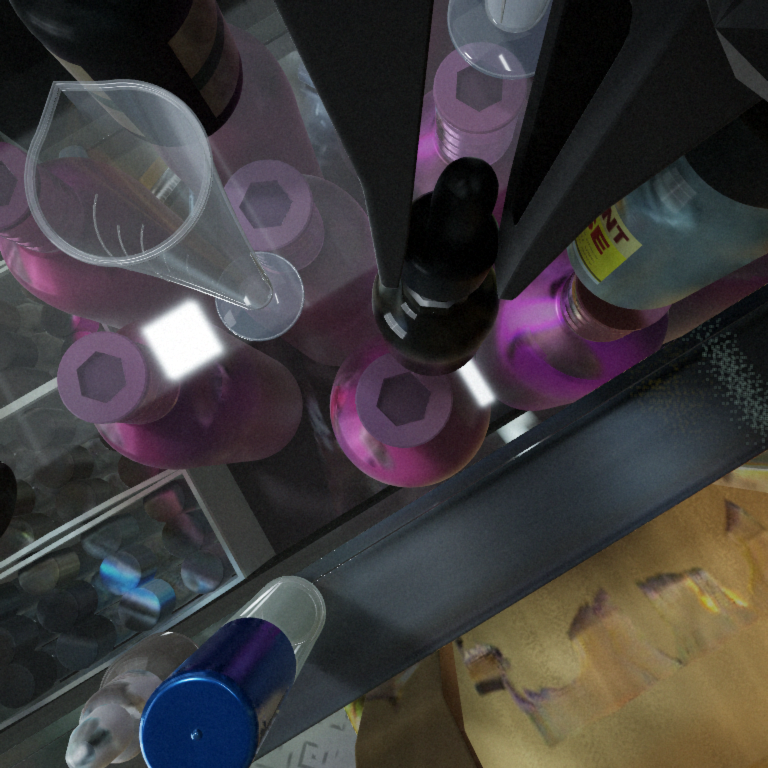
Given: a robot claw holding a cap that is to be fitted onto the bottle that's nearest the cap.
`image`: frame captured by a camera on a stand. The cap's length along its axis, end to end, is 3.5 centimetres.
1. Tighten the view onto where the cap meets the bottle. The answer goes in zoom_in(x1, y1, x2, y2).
zoom_in(340, 140, 550, 350)
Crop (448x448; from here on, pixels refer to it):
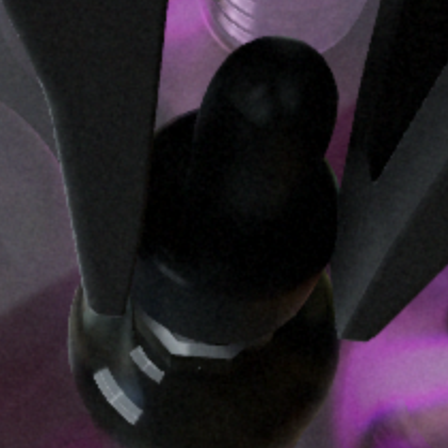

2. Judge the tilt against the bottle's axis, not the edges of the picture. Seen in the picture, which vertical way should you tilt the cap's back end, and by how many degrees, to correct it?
Down, 10°

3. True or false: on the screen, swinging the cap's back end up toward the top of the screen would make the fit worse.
True

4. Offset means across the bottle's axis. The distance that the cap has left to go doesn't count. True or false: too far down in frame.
False

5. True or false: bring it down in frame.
True

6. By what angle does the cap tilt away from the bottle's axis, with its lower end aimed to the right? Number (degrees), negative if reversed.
-8

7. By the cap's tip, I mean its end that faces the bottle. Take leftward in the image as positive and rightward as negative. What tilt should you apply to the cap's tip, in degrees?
-8°

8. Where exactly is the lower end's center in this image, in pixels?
x=215, y=251

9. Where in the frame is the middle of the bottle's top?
x=208, y=286

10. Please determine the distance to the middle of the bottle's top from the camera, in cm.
16.1 cm

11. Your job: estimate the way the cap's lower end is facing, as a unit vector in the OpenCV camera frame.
[-0.08, 0.25, 0.97]

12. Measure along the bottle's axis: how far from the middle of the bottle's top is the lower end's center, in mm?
Can't tell exactly from nearly end-on: about 1 to 18 mm. A side view would help.

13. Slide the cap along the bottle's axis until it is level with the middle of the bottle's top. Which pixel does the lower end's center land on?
x=214, y=266
